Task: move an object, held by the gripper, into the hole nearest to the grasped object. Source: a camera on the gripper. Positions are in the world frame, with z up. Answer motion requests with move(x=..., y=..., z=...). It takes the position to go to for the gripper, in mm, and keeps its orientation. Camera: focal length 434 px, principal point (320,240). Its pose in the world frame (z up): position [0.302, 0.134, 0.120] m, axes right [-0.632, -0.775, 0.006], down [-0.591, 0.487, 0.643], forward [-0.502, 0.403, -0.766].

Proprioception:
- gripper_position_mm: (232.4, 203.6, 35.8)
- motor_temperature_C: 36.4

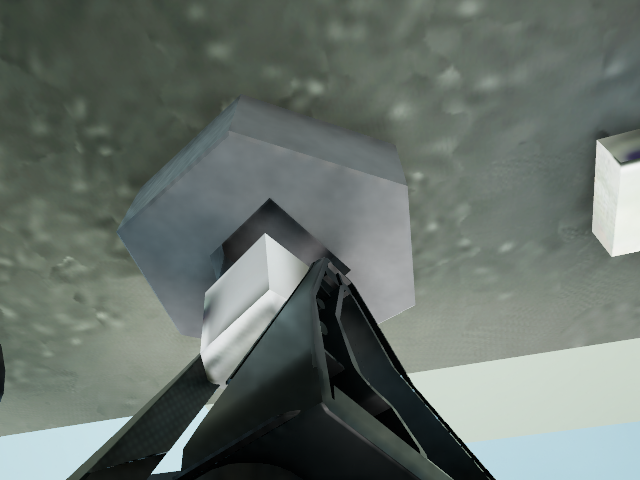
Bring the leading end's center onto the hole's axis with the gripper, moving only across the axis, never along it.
move(x=232.1, y=203.3, z=35.8)
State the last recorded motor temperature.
36.4 C
